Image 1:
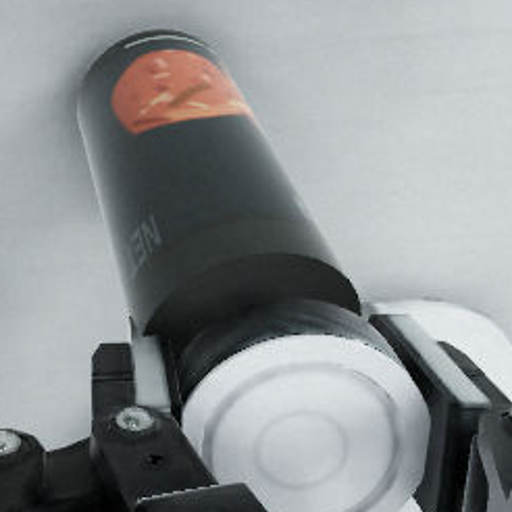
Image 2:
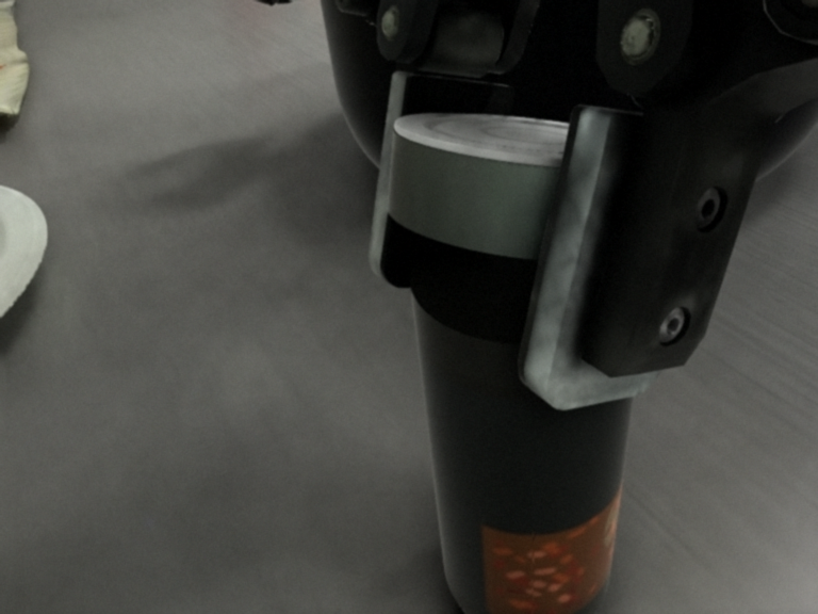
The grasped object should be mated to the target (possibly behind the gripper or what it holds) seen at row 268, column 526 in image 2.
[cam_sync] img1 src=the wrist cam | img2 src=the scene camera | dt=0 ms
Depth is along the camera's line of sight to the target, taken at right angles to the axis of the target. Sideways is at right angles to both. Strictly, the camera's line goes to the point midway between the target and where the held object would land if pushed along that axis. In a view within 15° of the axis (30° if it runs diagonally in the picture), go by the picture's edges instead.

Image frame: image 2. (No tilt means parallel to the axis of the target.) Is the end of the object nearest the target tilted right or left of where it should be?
left
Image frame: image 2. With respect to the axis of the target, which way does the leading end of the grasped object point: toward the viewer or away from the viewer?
toward
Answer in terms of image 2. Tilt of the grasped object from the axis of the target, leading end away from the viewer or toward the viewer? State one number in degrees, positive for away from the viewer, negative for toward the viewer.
-16
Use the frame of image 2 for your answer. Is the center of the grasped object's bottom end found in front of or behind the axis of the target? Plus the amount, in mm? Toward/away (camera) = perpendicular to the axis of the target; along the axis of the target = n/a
4 mm in front
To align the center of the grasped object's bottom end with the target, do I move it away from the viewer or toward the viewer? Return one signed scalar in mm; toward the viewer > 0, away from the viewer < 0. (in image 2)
-4
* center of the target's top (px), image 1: (250, 340)
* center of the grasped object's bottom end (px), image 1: (283, 405)
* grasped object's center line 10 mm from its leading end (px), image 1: (297, 440)
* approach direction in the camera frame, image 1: [-0.11, -0.59, 0.80]
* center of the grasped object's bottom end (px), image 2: (516, 218)
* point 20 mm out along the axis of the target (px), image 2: (526, 159)
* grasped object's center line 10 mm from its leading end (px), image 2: (526, 153)
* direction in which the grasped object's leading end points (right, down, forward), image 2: [-0.09, 0.92, 0.38]
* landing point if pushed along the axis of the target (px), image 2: (517, 282)
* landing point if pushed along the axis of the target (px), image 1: (261, 353)
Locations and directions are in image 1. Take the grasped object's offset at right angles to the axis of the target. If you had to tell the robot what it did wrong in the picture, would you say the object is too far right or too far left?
I'd say it's too far right.
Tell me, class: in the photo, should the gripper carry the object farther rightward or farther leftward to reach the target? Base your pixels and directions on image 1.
It should carry it farther leftward.
